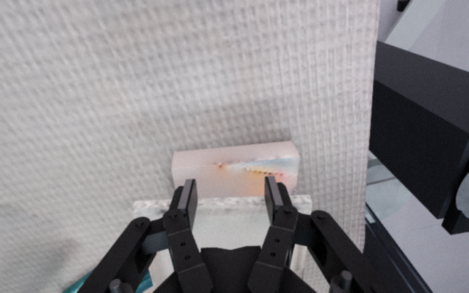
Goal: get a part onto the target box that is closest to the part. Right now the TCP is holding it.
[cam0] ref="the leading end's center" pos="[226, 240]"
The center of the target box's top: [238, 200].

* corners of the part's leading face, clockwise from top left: [133, 198], [313, 193], [300, 273], [155, 277]
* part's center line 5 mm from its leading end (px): [226, 244]
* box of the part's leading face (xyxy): [133, 193, 313, 277]
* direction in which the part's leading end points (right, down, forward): [-0.02, -0.51, 0.86]
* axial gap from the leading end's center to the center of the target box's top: 44.8 mm
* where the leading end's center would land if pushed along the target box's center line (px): [223, 204]
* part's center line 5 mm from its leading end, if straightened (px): [226, 244]
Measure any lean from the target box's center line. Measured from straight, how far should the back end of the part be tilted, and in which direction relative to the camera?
1.7°, away from the camera
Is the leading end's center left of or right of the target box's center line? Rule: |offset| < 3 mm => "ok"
left
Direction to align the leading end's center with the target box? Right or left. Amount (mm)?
16.1 mm right
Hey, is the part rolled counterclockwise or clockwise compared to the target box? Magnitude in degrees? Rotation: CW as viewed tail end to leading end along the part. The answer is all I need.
1.2° clockwise
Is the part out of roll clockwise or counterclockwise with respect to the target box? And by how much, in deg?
1.2° clockwise
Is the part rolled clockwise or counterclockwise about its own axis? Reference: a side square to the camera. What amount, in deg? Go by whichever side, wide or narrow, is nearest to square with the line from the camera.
2.4° counterclockwise
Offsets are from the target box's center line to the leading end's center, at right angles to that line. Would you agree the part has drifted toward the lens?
No
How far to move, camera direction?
3.4 mm toward the camera.
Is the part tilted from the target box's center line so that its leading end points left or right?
right
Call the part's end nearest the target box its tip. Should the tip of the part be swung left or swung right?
It should be swung left.
